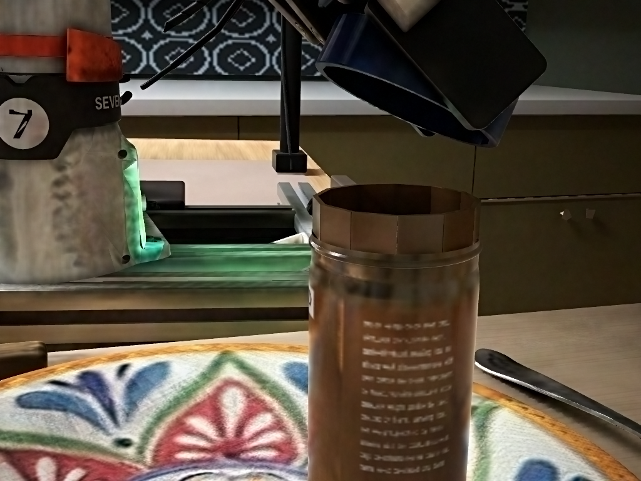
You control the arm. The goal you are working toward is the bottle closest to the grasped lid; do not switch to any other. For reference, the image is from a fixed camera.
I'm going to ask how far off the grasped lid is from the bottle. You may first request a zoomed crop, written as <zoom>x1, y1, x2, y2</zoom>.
<zoom>200, 40, 540, 380</zoom>
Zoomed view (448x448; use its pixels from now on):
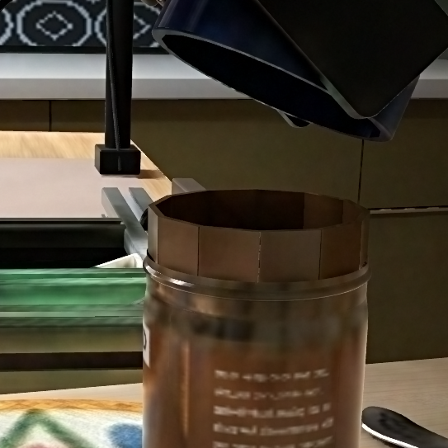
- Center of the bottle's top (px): x=258, y=206
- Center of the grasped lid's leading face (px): x=270, y=87
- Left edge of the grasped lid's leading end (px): x=151, y=36
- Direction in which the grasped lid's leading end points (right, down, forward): [-0.41, 0.91, 0.06]
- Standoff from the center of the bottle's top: 23.9 mm
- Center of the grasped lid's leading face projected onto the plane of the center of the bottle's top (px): x=263, y=208
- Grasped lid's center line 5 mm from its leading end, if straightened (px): x=271, y=61

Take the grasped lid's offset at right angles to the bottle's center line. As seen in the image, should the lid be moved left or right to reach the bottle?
Left

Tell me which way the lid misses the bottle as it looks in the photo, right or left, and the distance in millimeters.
Right, 1.1 millimeters

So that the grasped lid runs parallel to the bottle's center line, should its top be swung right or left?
Left

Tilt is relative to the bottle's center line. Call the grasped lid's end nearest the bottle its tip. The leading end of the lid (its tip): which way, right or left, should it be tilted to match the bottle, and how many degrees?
Right, 22°

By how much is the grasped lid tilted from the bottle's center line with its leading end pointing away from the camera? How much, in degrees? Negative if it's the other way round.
-13
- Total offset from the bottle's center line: 2.5 mm
